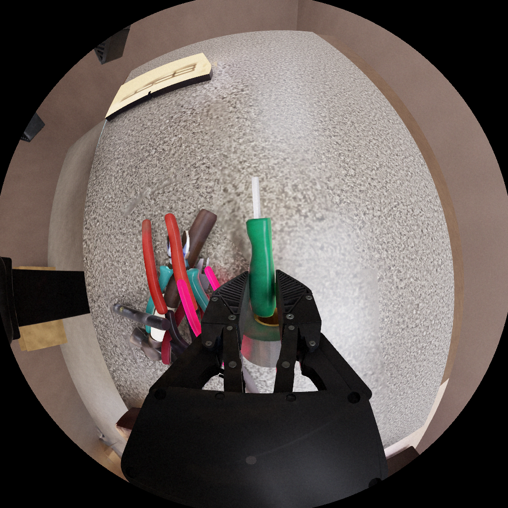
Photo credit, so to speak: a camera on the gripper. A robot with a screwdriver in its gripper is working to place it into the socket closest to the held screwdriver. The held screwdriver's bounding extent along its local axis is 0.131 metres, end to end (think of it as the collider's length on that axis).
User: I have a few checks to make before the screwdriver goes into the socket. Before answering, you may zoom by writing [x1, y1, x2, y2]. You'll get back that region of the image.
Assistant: [200, 220, 320, 340]
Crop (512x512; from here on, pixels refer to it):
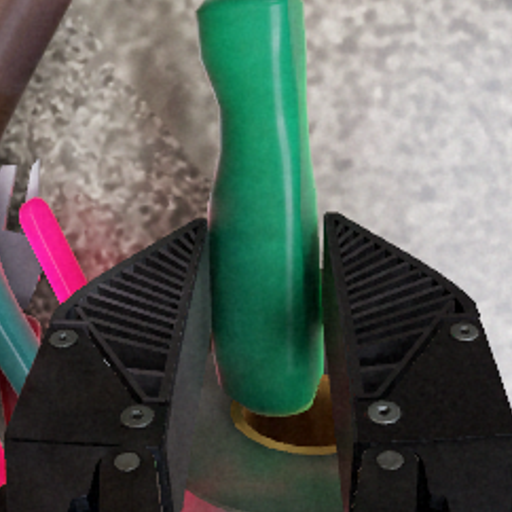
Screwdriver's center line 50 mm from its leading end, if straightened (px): (267, 212)
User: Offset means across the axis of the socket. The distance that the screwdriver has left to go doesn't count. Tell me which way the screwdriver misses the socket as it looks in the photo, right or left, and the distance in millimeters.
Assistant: Left, 6.5 millimeters
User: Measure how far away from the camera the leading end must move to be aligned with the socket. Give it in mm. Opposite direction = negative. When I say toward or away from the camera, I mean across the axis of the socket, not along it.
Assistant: -0.2
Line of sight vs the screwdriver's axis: 58 deg
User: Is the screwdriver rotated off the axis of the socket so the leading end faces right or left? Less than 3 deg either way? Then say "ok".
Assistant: ok
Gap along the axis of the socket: 2.1 mm
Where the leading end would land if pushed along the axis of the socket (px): (276, 411)
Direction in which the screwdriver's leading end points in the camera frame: [0.07, 0.97, 0.22]
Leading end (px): (276, 404)
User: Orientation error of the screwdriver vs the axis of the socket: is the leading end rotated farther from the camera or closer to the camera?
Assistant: Closer
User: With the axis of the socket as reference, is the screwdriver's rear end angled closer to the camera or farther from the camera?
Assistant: Farther
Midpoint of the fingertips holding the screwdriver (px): (266, 267)
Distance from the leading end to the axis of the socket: 6.5 mm
